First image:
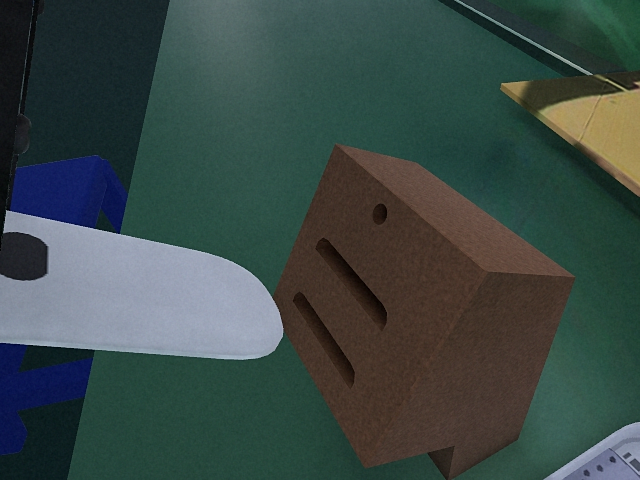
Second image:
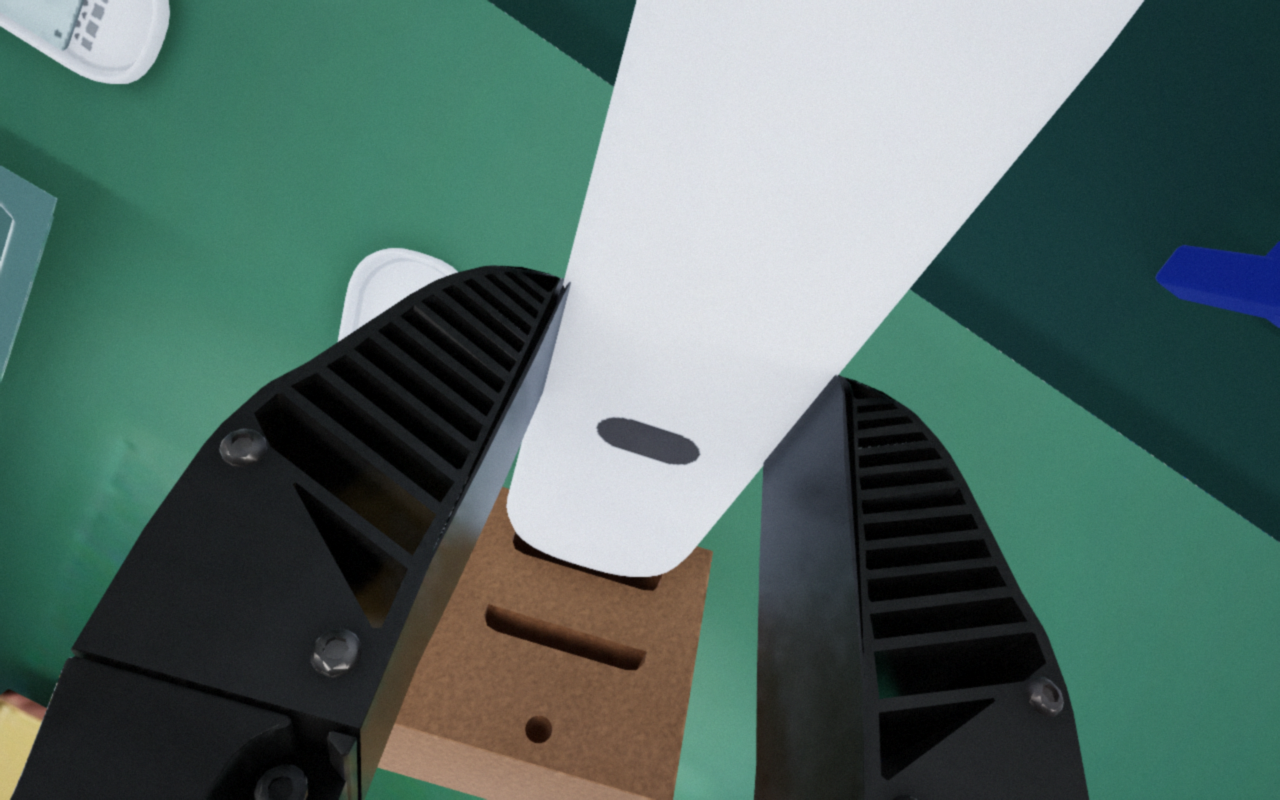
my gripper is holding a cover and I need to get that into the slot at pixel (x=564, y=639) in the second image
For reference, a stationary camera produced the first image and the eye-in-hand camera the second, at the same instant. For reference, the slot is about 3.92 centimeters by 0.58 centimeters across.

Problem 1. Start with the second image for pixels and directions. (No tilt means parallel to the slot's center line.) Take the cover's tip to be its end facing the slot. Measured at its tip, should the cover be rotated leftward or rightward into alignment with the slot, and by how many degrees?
Rightward, 3°

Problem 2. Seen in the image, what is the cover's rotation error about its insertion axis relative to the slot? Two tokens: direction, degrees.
anticlockwise 2

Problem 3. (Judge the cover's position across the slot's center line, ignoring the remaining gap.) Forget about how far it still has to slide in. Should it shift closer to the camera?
Yes

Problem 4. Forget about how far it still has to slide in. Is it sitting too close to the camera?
No

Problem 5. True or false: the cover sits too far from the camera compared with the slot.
True

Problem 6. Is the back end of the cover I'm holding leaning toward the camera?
Yes.
